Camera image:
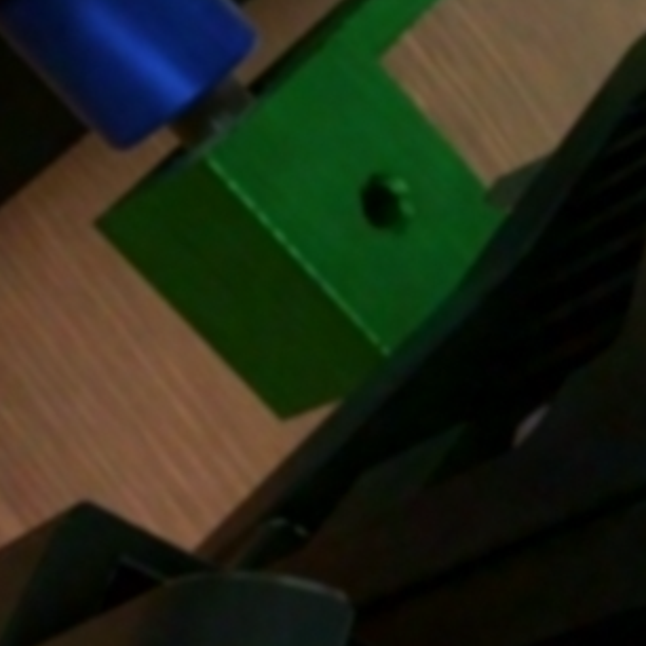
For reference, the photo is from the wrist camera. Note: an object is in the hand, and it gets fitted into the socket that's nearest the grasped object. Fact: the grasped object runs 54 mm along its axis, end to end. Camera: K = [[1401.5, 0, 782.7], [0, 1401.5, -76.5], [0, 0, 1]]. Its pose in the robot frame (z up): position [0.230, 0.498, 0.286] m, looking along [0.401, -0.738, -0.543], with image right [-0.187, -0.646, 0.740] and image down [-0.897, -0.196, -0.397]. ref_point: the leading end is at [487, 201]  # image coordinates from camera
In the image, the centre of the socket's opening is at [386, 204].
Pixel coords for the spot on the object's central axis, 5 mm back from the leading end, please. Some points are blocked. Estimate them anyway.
[511, 190]

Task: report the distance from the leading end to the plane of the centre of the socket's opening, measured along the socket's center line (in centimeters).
0.81

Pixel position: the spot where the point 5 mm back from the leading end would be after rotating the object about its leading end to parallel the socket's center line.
[512, 190]

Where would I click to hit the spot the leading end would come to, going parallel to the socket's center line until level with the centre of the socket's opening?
[448, 219]

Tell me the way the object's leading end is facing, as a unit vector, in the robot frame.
[0.00, -0.02, -1.00]

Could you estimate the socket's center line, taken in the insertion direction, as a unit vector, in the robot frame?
[0.00, 0.00, -1.00]

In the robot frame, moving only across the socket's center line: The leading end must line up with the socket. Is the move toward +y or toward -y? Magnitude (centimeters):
0.92 cm +y

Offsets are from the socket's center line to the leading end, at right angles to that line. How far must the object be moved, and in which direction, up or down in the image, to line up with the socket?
5.2 mm up

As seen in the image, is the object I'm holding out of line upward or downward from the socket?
downward

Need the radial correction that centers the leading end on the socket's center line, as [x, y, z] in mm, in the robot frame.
[1.6, 9.2, 0.0]

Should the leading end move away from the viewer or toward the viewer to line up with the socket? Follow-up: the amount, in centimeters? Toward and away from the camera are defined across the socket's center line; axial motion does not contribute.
0.78 cm toward

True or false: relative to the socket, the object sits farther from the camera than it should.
True
